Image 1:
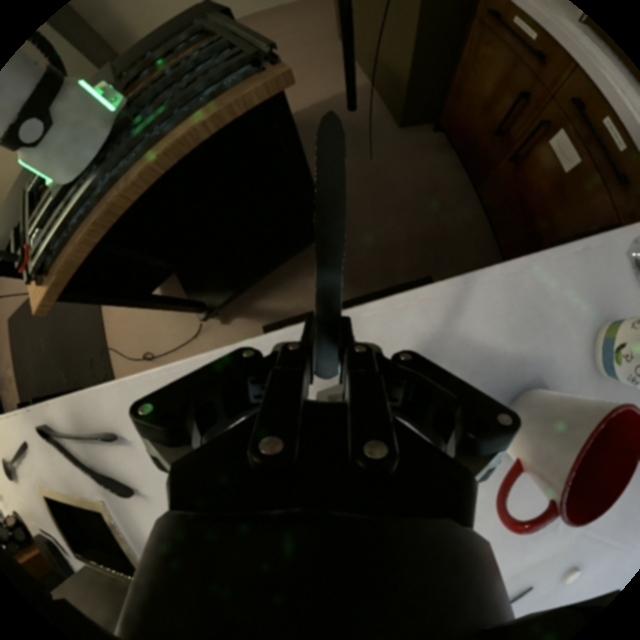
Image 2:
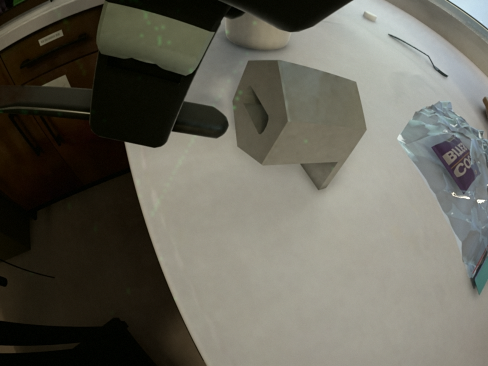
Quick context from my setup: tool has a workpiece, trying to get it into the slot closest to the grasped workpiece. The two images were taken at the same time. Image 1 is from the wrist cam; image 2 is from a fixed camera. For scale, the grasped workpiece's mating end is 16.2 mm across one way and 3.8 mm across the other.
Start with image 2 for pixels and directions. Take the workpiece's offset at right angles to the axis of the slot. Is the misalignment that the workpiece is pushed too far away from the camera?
No
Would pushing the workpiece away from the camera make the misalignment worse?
No
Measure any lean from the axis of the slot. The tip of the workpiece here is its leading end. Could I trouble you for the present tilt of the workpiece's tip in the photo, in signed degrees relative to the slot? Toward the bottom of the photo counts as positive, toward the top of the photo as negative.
+9.7°
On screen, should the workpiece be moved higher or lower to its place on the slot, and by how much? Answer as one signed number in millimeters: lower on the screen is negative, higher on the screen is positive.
+6 mm
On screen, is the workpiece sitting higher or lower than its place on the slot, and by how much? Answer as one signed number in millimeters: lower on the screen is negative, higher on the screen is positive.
-6 mm
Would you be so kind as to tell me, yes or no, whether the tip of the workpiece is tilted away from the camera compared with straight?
No
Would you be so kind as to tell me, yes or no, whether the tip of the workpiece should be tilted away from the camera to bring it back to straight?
Yes
